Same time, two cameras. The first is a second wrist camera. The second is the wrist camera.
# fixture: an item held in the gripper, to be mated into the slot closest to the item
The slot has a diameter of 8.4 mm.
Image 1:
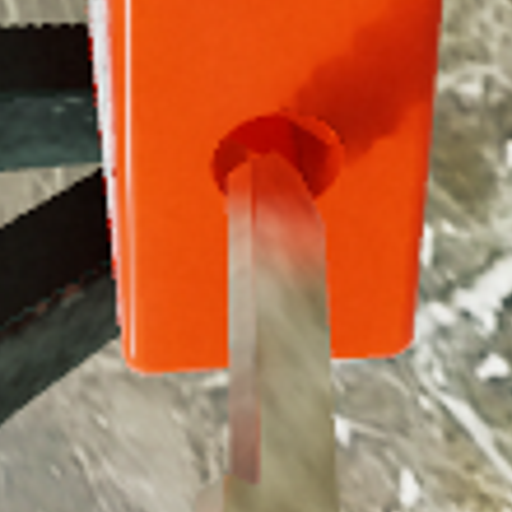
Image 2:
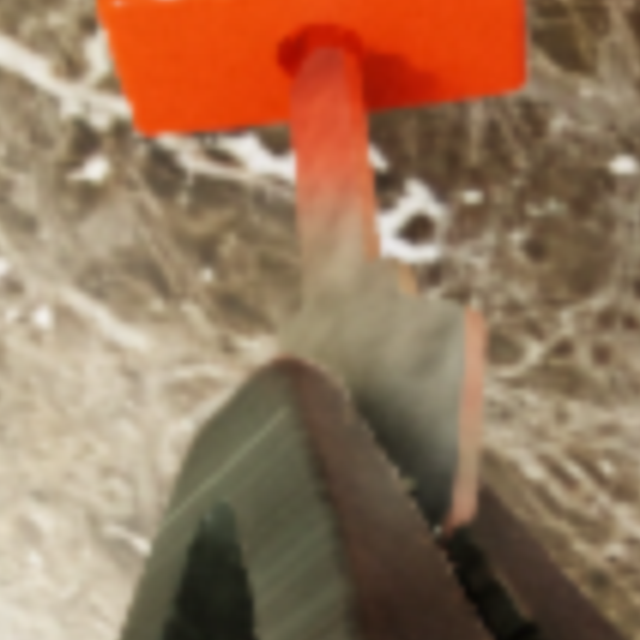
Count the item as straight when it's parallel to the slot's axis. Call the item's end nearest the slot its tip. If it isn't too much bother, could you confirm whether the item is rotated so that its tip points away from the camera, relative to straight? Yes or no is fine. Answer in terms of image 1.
Yes
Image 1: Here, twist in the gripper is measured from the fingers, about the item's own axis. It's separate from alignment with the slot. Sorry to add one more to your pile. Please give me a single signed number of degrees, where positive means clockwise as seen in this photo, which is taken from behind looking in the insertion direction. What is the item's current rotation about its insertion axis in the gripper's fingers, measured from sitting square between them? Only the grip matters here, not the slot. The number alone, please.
8
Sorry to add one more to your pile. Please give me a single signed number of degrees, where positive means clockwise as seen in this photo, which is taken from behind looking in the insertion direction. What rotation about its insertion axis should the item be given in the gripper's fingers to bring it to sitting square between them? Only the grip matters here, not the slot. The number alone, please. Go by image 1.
-8
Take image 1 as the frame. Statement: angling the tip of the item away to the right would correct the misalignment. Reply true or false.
false
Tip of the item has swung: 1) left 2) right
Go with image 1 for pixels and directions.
2
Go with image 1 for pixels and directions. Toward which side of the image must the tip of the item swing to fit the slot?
Left
